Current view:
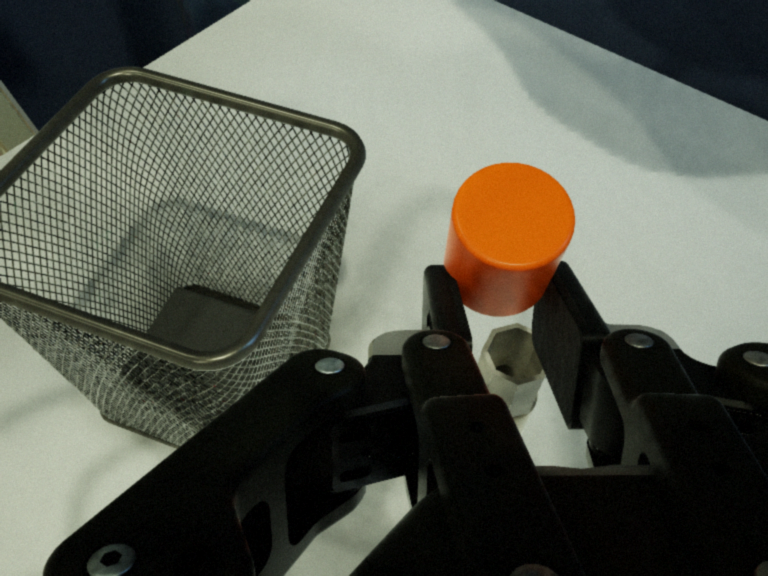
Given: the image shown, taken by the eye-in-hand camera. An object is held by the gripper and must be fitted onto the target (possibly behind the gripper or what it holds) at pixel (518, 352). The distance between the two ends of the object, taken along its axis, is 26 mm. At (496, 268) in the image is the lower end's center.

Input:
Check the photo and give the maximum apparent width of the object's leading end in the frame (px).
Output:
107 px
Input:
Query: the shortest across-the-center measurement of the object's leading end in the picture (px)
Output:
95 px
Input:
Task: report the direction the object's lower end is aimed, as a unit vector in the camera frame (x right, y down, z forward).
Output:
[0.01, 0.39, 0.92]
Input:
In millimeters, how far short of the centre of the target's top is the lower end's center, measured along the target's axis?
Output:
35.9 mm
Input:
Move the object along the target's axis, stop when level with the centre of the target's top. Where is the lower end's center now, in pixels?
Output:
(476, 349)
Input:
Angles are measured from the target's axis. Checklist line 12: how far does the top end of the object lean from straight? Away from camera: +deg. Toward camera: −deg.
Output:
-12°
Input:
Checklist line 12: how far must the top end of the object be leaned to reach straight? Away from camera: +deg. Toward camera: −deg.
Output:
12°
